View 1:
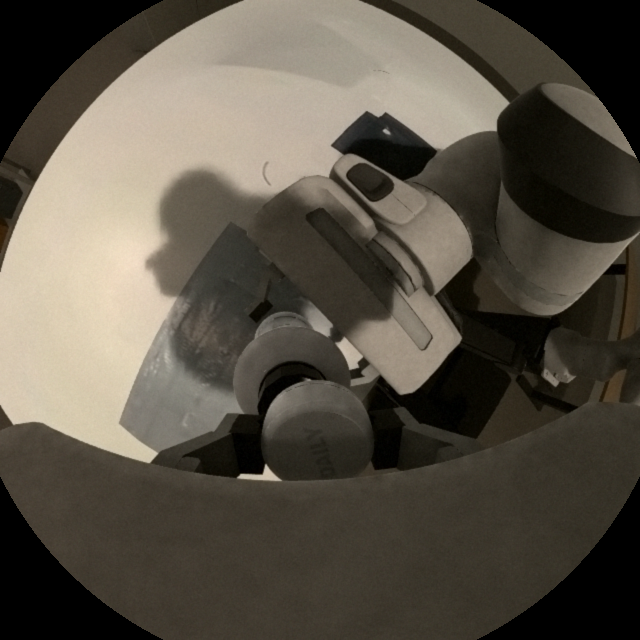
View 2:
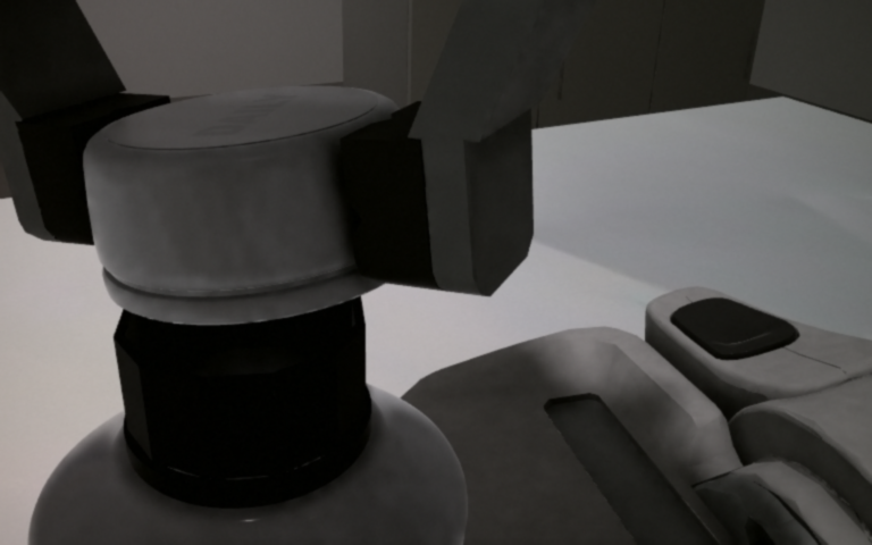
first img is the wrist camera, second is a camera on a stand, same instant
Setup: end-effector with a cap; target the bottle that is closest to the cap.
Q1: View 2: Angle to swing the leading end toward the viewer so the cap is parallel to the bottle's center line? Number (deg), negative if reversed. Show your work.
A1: If it were straight, the cap would be seen about 65° from end-on
It's seen about 70° from end-on
Its rear end leans 70 - 65 = 5° away from the viewer, so its leading end points toward the viewer
Answer: -5
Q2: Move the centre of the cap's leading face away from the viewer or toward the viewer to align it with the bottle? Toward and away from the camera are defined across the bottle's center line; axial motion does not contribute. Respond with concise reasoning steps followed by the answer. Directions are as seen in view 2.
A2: View 2: leading end at [269, 257], bottle at [243, 314]
View 1: leading end at [316, 426], bottle at [297, 411]
Let g be the gap along the axis, d the offset away from view 2's camera, and s the offset to the right in view 2
s ≈ 3.9 mm
In view 2 it looks 7.1 mm out along the axis: 0.88 g + 0.48 d - 0.01 s = 7.1
In view 1 it looks 7.6 mm out along the axis: 0.45 g - 0.76 d - 0.47 s = 7.6
Solving: g = 11.2 mm, d = -5.8 mm
Answer: Away
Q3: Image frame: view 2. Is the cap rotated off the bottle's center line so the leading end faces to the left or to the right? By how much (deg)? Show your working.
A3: Leading end at [269, 257]
10 mm back along its center line: [256, 183]
If it were straight, that would be at [264, 184]
The difference has a component of 7.9 px to the left
At about 8.16 px/mm, that's 7.9 / 8.16 = 1.0 mm
Its rear end leans asin(1.0 / 10) = 6° that way, so its leading end points to the right
Answer: Right, 6°
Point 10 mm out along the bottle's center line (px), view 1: [299, 422]
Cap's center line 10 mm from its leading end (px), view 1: [317, 440]
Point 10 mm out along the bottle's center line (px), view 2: [238, 250]
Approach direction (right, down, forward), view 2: [-0.03, 0.90, 0.44]
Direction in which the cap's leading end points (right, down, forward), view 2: [0.08, 0.92, 0.39]
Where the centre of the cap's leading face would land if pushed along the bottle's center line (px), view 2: [273, 332]
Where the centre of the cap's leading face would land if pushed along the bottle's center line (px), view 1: [312, 414]
